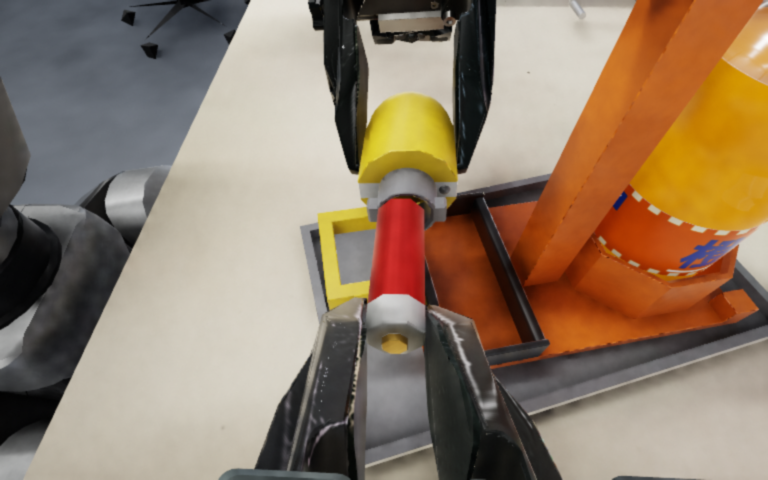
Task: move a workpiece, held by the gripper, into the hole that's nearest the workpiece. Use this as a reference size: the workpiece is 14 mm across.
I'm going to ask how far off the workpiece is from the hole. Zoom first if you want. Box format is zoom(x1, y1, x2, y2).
zoom(230, 80, 530, 380)
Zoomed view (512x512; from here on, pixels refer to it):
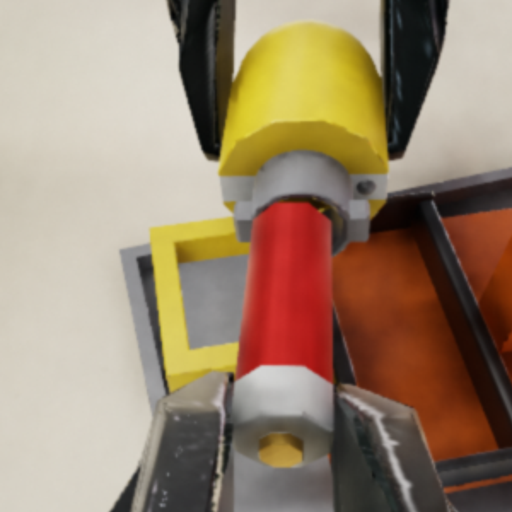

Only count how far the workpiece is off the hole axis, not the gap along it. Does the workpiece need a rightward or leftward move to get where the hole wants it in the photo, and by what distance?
Rightward, 1.7 mm

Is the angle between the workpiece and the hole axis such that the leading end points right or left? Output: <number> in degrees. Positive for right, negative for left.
0

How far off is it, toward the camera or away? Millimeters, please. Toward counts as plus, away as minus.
+5.0 mm

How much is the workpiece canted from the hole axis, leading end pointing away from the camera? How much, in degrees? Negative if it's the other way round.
5

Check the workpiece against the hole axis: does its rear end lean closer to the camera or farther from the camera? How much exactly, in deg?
Closer, 5°
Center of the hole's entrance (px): (301, 230)
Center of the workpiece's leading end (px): (292, 229)
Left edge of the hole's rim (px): (257, 228)
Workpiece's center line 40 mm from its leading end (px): (282, 418)
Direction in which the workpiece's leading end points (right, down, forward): [0.06, -0.71, 0.70]
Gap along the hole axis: 4.6 mm
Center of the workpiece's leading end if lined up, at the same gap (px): (300, 248)
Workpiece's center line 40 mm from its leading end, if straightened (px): (281, 430)
